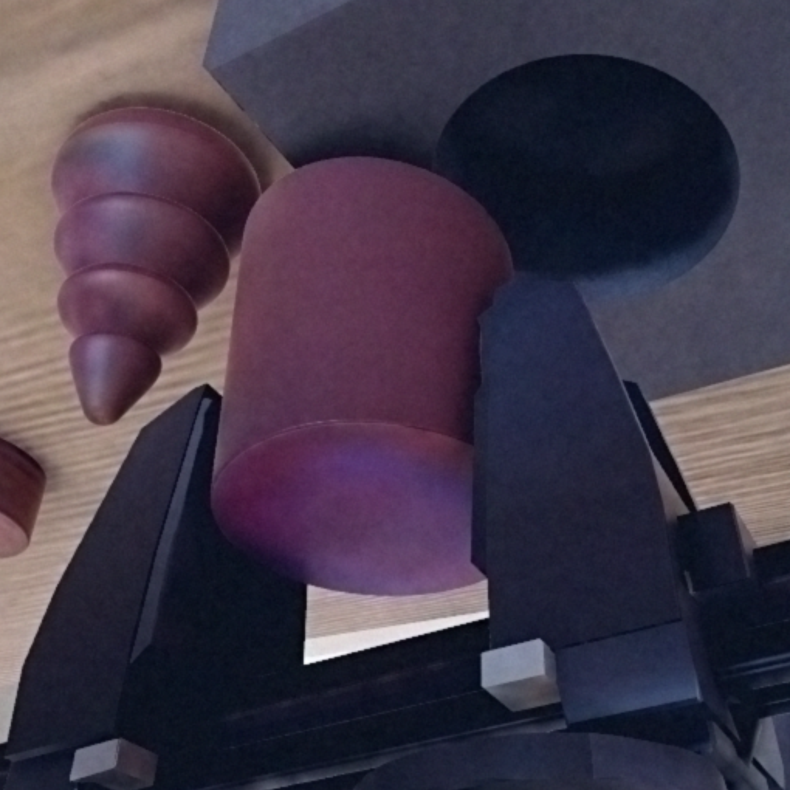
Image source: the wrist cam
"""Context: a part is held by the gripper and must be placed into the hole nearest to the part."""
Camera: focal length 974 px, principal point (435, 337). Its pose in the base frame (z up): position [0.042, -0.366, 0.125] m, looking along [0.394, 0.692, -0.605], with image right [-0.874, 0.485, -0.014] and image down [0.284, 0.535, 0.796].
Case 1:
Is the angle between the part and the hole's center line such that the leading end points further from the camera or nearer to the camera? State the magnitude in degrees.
1 degree further

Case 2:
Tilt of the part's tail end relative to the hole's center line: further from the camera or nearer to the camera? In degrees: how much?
1 degree nearer

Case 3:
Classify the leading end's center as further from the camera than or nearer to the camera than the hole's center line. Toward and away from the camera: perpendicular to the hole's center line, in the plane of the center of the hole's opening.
further

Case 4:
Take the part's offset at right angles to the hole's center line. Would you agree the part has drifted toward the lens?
No

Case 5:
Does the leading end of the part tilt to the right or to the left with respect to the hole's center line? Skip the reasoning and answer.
left

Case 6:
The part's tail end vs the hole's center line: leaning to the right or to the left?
right

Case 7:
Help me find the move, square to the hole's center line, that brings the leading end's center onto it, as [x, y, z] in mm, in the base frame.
[-28.6, 5.3, 0.0]

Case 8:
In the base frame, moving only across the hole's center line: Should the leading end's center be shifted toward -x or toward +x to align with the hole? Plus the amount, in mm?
28.6 mm -x

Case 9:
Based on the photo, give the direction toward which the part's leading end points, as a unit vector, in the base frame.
[0.07, -0.01, -1.00]

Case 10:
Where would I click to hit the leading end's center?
(381, 266)

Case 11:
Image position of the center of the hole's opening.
(585, 195)

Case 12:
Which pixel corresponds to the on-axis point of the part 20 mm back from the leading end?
(383, 382)

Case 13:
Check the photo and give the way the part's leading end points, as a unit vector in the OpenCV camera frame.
[-0.05, -0.78, 0.63]

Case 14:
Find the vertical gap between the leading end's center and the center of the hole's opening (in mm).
5.0

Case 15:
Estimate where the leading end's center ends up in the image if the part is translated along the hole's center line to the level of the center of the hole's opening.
(382, 240)

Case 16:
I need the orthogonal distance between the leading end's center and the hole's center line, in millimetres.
29.1
